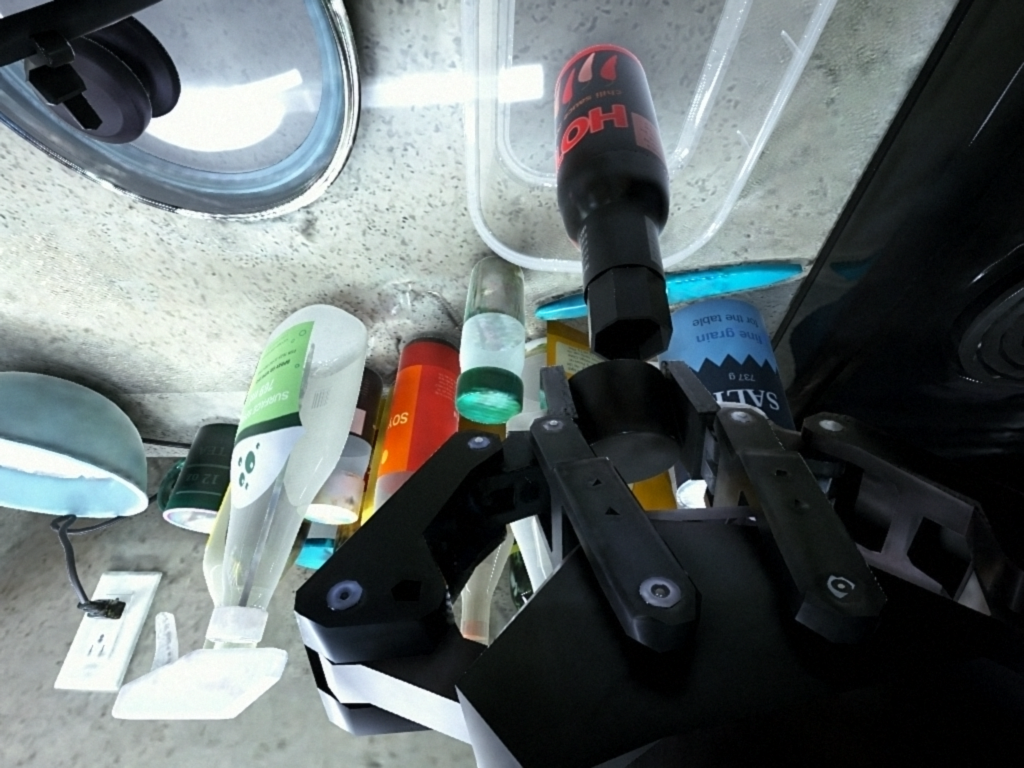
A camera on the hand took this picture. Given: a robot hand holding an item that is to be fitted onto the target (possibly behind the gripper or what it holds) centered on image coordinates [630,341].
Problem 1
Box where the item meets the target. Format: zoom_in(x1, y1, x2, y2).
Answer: zoom_in(490, 290, 730, 530)
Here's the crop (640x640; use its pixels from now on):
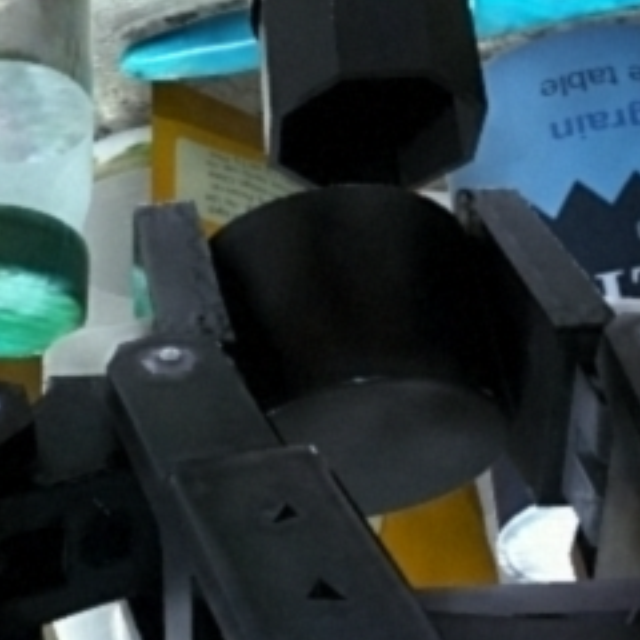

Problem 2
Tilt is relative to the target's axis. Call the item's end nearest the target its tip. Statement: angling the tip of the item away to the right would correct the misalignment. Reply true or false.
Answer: true

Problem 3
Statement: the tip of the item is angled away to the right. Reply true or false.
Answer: false

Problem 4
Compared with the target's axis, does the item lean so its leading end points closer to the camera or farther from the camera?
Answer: Farther

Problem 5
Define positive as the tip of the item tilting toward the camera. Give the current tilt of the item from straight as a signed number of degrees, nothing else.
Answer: -4

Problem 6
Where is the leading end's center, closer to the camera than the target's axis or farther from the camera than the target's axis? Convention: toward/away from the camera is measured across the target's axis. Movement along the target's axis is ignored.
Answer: Closer

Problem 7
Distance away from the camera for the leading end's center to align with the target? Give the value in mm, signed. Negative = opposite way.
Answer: 2.1

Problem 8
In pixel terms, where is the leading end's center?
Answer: (323, 272)

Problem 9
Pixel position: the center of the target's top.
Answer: (374, 138)

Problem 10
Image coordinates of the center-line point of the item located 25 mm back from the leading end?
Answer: (360, 454)

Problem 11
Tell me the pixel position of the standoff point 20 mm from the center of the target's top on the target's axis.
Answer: (389, 269)

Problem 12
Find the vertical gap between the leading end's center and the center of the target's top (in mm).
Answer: 20.9 mm

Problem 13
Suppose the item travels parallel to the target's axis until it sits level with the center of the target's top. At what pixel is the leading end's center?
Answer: (311, 135)
